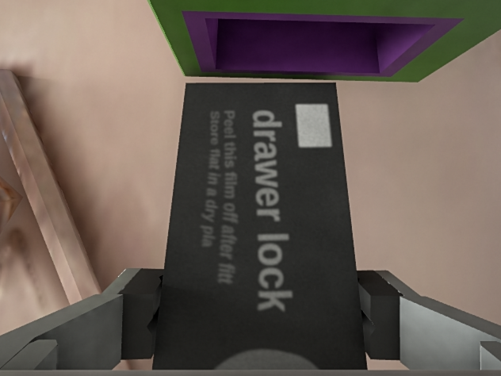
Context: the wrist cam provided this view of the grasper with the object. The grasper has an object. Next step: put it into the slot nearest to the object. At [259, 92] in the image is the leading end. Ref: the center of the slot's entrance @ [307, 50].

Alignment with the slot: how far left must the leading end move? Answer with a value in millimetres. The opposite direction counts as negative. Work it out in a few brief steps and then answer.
Leading end at [259, 92], slot at [307, 50]
Gap along the axis ≈ 4.5 mm
Pushed straight in, it lands at [259, 82]
Its miss has a component of 47.9 px left
Scale that way ≈ 2.83 px/mm
Offset = 47.9 / 2.83 = 16.9 mm
Final answer: -16.9
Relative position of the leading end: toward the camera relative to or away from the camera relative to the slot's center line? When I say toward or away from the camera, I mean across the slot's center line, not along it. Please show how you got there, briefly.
Leading end at [259, 92], slot at [307, 50]
Gap along the axis ≈ 4.5 mm
Pushed straight in, it lands at [259, 82]
Its miss has a component of 27.7 px away from the camera
Scale that way ≈ 1.52 px/mm
Offset = 27.7 / 1.52 = 18.2 mm
Final answer: Away
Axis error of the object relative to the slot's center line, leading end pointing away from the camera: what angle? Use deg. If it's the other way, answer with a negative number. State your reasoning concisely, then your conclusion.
If it were straight, the object would be seen about 64° from end-on
It's seen about 66° from end-on
Its rear end leans 66 - 64 = 2° away from the camera, so its leading end points toward the camera
Final answer: -2
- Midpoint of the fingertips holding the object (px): [257, 287]
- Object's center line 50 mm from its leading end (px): [259, 222]
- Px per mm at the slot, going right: 3.3
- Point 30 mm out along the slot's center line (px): [311, 143]
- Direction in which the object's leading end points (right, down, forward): [0.01, -0.98, 0.18]
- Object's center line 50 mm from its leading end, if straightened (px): [258, 223]
